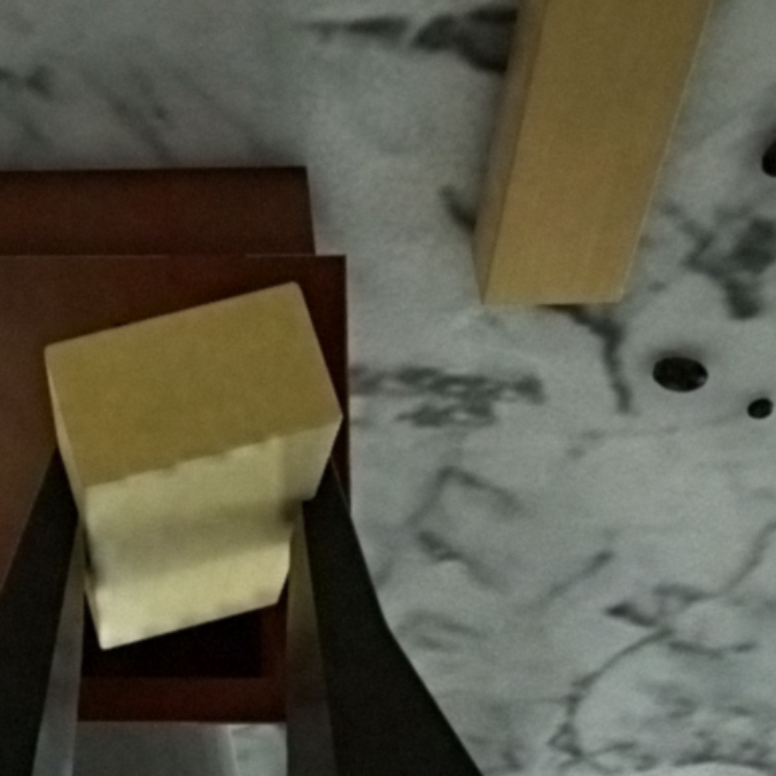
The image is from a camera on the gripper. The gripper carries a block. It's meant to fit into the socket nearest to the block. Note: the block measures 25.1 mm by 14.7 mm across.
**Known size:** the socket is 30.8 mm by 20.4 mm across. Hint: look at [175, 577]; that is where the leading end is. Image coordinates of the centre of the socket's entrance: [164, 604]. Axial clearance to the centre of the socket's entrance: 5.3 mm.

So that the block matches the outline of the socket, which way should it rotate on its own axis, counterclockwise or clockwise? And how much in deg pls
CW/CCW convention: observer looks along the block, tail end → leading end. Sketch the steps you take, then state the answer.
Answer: Across its leading end, its midline runs from [87, 600] to [263, 553]
Matched to the socket, that would run from [84, 576] to [267, 577]
So it's rolled about 15° counterclockwise
Final answer: Clockwise, 15°

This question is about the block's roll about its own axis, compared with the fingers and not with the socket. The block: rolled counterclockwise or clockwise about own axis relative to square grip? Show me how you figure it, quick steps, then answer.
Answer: Across its leading end, its midline runs from [87, 600] to [263, 553]
Square in the fingers, that would run from [84, 573] to [267, 580]
So it's rolled about 18° counterclockwise
Final answer: Counterclockwise

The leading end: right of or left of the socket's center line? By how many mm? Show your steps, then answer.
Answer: Leading end at [175, 577], socket at [164, 604]
Gap along the axis ≈ 5.3 mm
Pushed straight in, it lands at [175, 580]
Its miss has a component of 10.3 px right
Scale that way ≈ 7.11 px/mm
Offset = 10.3 / 7.11 = 1.4 mm
Final answer: Right, 1.4 mm

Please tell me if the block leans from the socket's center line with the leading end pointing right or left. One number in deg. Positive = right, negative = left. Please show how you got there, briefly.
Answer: Leading end at [175, 577]
50 mm back along its center line: [185, 463]
If it were straight, that would be at [183, 533]
The difference has a component of 2.4 px right
At about 9.36 px/mm, that's 2.4 / 9.36 = 0.3 mm
Its tail end leans asin(0.3 / 50) = 0° that way
Final answer: 0

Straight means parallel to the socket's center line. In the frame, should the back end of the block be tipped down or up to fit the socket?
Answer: down

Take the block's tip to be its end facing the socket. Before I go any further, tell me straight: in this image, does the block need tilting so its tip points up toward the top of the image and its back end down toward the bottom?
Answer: Yes

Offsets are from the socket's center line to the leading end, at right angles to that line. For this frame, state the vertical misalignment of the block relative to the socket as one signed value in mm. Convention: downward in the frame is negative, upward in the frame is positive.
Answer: +3.3 mm

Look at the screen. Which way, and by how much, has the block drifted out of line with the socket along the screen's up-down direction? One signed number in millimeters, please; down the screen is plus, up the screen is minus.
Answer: -3.3 mm
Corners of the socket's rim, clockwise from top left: [56, 532], [273, 532], [275, 677], [55, 676]
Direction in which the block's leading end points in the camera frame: [0.03, 0.30, 0.95]
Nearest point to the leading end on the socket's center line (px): [165, 601]
